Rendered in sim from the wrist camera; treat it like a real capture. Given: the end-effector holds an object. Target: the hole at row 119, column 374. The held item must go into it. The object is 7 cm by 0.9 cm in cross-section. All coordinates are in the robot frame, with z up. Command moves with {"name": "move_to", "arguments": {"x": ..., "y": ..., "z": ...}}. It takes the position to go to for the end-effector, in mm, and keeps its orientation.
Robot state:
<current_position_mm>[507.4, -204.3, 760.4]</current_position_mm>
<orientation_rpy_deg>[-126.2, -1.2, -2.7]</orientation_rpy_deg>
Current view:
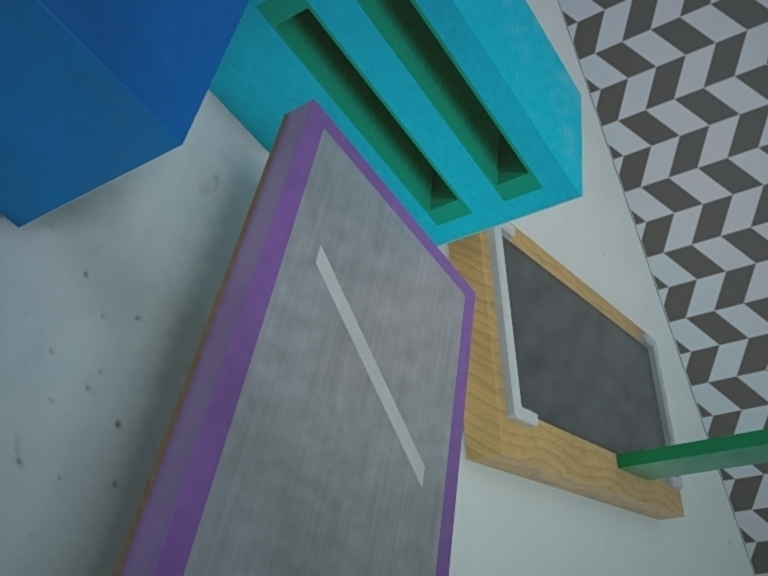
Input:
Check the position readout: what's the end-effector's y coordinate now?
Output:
-204.3 mm
